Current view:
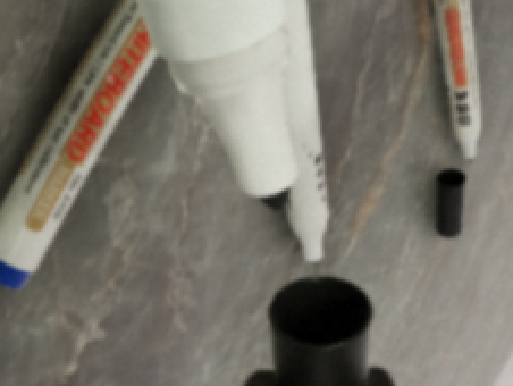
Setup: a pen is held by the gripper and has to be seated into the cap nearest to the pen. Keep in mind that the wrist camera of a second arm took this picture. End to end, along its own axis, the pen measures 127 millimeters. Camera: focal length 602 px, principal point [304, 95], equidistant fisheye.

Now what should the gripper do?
Swing the pen's back end 11 degrees to the right and 6 degrees further from the camera, pivoting on its leading end. Move the pen 5 mm to the right. Then slide it straight in.
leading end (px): [279, 208]
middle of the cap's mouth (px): [320, 309]
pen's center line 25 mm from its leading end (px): [217, 15]
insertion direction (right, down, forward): [0.03, 0.91, 0.41]
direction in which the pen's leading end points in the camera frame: [0.22, 0.84, 0.50]
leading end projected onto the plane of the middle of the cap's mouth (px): [286, 313]
